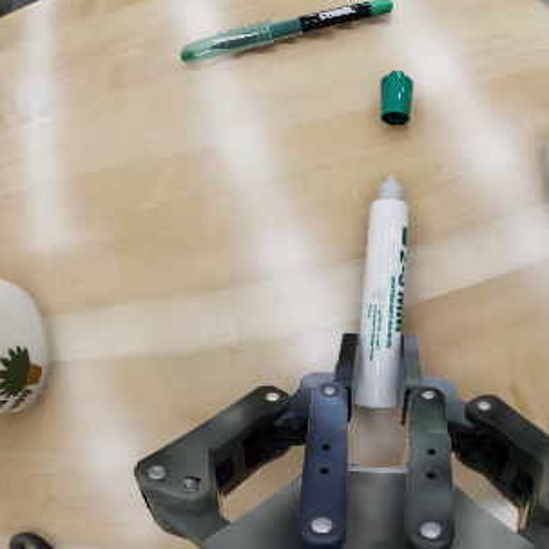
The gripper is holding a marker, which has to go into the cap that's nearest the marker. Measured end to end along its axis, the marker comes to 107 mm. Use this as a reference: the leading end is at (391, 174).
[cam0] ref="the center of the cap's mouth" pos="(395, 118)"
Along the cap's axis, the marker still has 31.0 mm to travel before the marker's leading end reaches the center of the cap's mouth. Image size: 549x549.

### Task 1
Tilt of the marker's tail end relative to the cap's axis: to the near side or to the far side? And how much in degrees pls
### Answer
0°
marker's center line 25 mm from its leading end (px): (388, 224)
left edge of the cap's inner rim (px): (381, 118)
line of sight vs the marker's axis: 68°
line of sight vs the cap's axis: 61°
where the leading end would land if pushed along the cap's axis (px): (394, 117)
